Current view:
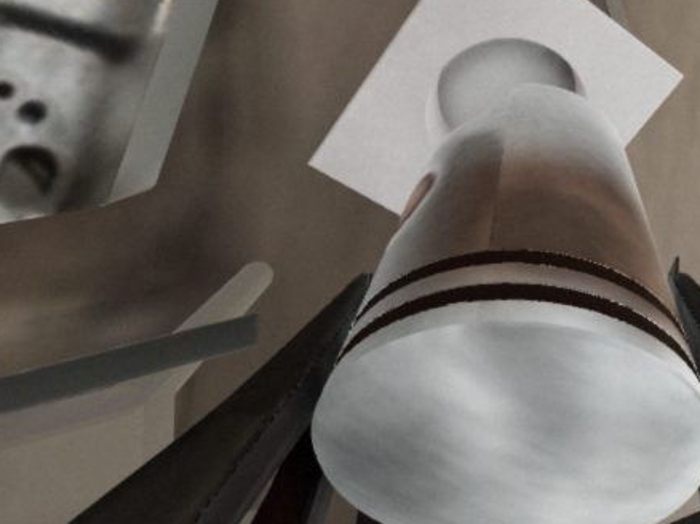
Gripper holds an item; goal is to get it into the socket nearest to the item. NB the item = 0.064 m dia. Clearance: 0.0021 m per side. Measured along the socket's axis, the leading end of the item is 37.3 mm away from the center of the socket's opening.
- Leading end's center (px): [528, 170]
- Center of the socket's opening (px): [508, 118]
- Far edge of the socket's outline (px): [514, 191]
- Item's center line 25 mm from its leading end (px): [525, 227]
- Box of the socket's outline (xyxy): [425, 38, 588, 191]
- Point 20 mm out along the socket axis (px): [509, 138]
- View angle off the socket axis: 21°
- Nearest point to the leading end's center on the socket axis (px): [510, 160]
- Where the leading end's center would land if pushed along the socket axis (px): [523, 127]
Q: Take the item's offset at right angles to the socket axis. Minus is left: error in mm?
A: 5.9 mm
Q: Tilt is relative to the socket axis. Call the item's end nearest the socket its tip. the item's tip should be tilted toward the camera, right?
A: no
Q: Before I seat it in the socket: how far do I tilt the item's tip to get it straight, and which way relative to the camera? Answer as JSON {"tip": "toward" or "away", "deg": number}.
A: {"tip": "away", "deg": 8}
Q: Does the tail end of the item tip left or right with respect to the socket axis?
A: Left
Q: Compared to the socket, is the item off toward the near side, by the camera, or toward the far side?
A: Toward the far side, 4.5 mm.
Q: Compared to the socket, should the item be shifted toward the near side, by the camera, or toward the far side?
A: Toward the near side, 4.5 mm.
